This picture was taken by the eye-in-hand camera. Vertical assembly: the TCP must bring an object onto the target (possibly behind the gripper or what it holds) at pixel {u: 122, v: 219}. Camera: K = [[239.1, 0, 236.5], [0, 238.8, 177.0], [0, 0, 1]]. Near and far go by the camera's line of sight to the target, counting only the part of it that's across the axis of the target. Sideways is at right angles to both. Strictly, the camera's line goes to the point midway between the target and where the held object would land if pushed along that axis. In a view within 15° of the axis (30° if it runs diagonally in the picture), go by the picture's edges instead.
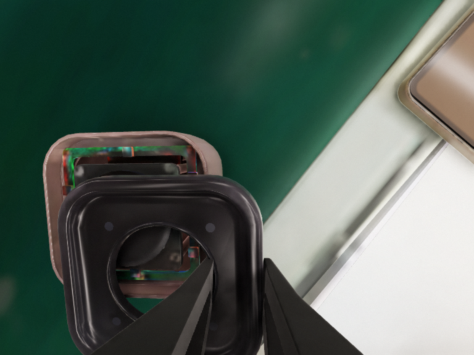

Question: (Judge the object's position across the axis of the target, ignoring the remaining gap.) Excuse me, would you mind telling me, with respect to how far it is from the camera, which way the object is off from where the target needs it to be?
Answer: Too near the camera

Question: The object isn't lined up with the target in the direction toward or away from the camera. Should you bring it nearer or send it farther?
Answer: Farther

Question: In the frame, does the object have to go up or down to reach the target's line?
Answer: It has to go up in the frame.

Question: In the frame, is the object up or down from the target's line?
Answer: It's down from the line in the frame.

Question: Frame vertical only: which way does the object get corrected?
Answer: Toward the top
